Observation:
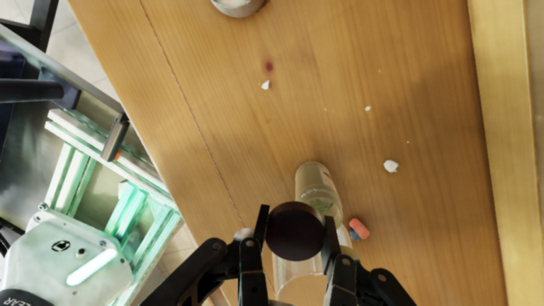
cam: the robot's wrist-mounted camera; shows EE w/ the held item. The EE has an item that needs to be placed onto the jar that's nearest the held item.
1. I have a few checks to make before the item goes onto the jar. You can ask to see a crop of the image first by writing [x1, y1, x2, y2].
[220, 140, 370, 290]
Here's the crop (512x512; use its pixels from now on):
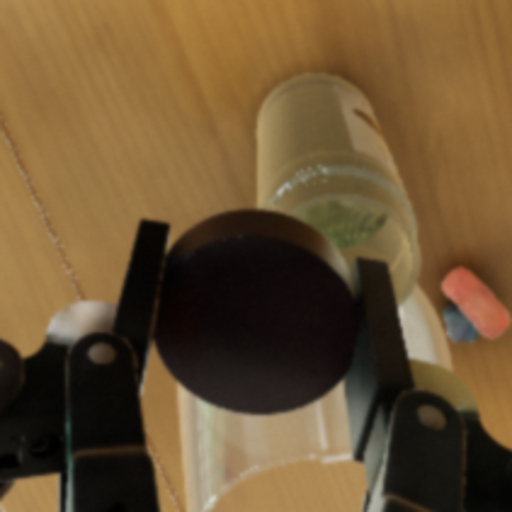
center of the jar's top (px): [341, 262]
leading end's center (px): [254, 296]
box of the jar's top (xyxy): [264, 194, 419, 326]
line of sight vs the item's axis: 35.1°
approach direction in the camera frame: [0.11, -0.29, 0.95]
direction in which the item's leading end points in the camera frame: [0.10, -0.27, 0.96]
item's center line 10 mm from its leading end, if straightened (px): [253, 325]
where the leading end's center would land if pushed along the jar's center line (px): [254, 248]
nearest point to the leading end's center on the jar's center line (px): [350, 311]
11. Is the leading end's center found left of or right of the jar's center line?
left
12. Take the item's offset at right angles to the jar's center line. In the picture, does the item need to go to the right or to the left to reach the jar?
It needs to go to the right.
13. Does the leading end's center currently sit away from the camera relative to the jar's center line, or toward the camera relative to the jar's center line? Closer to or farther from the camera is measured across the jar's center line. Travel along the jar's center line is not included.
toward
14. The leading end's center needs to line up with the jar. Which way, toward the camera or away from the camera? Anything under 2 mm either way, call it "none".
away
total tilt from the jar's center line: 1.0°
